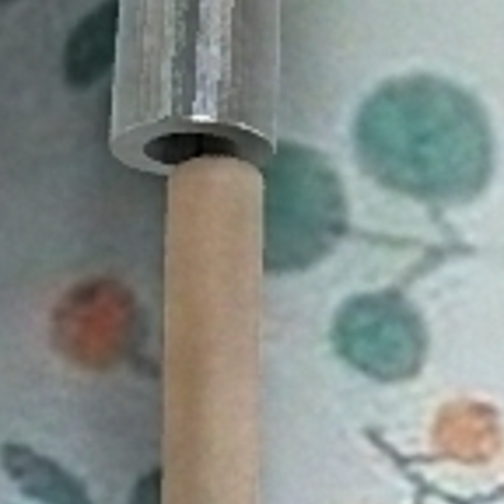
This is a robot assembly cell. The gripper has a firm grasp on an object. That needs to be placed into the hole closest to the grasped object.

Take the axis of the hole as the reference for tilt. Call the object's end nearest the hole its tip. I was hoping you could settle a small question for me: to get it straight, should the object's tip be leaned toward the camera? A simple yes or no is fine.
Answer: No
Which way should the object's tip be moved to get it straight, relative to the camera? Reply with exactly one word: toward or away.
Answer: away
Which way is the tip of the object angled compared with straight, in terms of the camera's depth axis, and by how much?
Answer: Toward the camera, 3°
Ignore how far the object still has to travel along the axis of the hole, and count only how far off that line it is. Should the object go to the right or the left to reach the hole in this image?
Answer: The left
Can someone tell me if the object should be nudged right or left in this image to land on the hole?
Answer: It should be nudged left.
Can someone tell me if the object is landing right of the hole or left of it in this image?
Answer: It's landing right of it.
